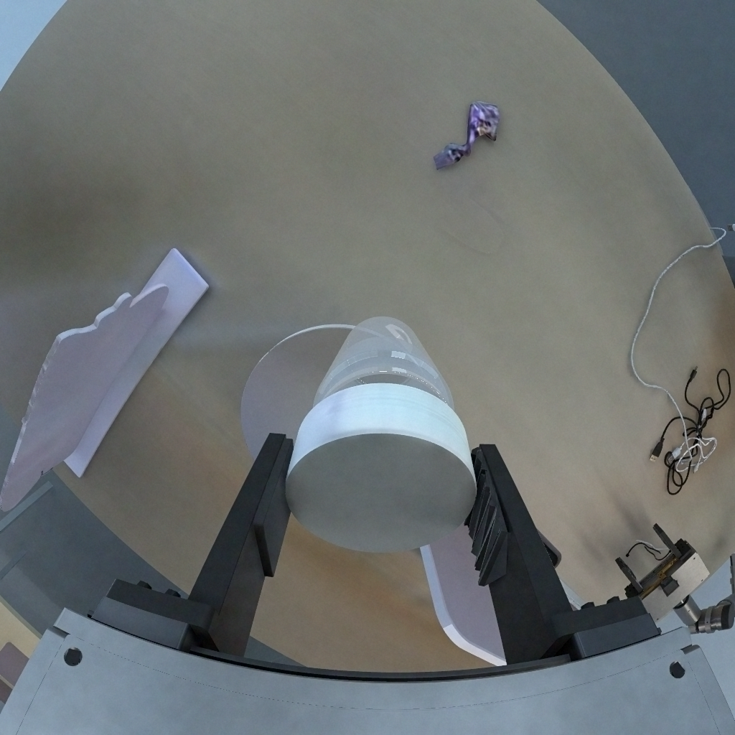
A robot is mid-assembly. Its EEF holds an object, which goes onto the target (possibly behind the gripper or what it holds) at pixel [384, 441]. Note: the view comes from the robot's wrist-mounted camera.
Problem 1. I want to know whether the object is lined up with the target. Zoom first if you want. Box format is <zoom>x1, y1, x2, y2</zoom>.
<zoom>220, 280, 500, 560</zoom>
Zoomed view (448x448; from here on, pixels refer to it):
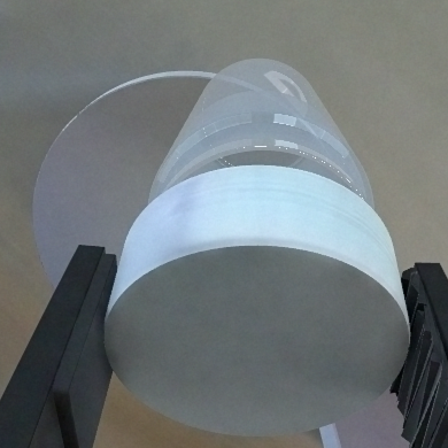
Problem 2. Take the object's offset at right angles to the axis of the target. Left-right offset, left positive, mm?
1.1 mm
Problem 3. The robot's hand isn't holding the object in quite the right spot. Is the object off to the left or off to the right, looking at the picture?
It's off to the left.
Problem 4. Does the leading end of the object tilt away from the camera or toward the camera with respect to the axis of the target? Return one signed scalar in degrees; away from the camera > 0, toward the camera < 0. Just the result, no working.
-15
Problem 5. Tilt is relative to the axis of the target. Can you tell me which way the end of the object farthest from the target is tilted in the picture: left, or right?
Left
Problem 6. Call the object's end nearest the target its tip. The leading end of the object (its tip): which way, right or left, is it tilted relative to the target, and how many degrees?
Right, 2°
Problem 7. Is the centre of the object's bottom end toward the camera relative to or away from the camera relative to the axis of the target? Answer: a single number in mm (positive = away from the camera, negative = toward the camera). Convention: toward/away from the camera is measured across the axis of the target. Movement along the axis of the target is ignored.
-0.5
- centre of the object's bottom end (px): (258, 278)
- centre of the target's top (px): (262, 259)
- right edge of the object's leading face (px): (394, 273)
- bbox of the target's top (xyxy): [144, 145, 378, 353]
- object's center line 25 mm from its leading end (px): (257, 355)
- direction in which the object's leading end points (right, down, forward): [0.04, -0.52, 0.86]
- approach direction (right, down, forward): [0.02, -0.27, 0.96]
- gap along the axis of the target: 11.5 mm
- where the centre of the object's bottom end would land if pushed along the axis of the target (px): (257, 257)
